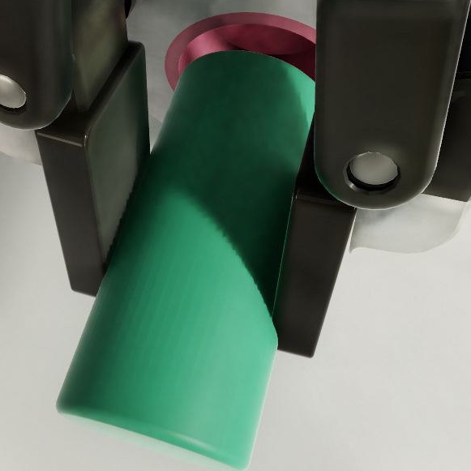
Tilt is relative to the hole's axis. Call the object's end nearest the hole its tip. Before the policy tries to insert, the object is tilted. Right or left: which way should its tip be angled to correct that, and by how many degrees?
Left, 6 degrees
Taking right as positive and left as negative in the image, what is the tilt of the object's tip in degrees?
6°
